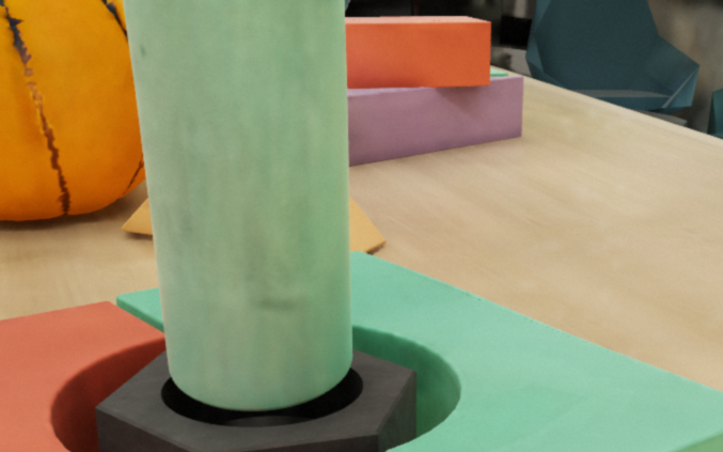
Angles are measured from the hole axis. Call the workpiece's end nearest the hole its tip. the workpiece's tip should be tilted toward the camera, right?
yes
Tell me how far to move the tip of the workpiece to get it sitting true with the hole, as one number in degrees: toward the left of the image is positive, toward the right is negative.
1.6°
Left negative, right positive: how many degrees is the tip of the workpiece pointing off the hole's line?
1.6°
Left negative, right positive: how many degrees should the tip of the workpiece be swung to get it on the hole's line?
-1.6°
